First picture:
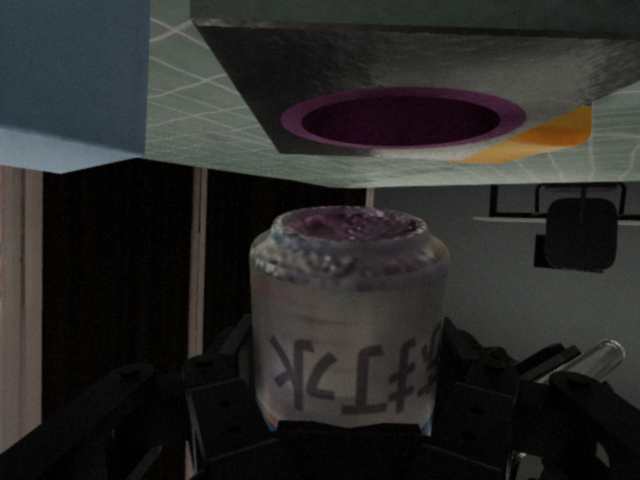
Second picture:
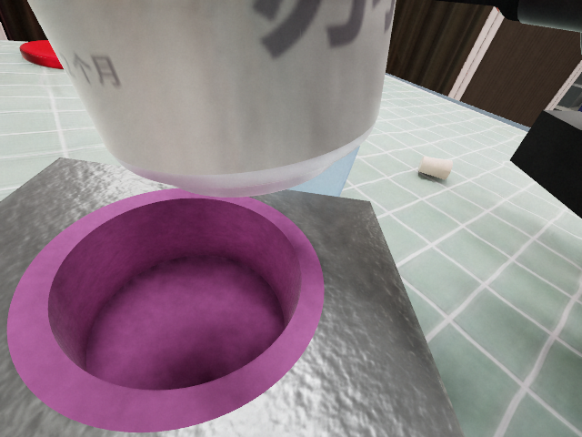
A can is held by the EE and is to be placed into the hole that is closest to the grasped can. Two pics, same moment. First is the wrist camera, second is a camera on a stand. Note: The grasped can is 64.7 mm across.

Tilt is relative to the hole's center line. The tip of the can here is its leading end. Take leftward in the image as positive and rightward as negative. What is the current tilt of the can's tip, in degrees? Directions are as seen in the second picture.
-13°
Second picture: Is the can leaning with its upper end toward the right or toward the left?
Its upper end is leaning toward the left.
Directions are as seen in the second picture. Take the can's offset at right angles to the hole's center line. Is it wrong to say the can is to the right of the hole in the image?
No
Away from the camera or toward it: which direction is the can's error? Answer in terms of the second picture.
Away from the camera.
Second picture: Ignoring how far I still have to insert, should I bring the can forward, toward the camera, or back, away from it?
I should bring it forward.
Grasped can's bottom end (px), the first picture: [349, 220]
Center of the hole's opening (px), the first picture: [395, 127]
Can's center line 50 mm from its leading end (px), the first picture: [344, 354]
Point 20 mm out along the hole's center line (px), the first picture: [393, 183]
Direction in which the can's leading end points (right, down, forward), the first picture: [0.01, -0.96, -0.28]
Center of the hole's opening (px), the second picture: [191, 264]
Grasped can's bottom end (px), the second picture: [251, 145]
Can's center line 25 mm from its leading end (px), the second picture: [234, 37]
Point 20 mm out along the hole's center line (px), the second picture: [187, 213]
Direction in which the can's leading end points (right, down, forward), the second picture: [0.06, 0.76, 0.65]
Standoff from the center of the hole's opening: 34 mm
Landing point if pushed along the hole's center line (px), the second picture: [243, 234]
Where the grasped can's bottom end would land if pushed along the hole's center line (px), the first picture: [353, 115]
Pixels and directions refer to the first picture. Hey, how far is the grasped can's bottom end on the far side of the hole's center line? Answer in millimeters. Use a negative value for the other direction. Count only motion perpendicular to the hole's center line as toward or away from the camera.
-15
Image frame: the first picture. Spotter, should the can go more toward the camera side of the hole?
No
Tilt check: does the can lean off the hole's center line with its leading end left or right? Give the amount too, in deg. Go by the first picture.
0°
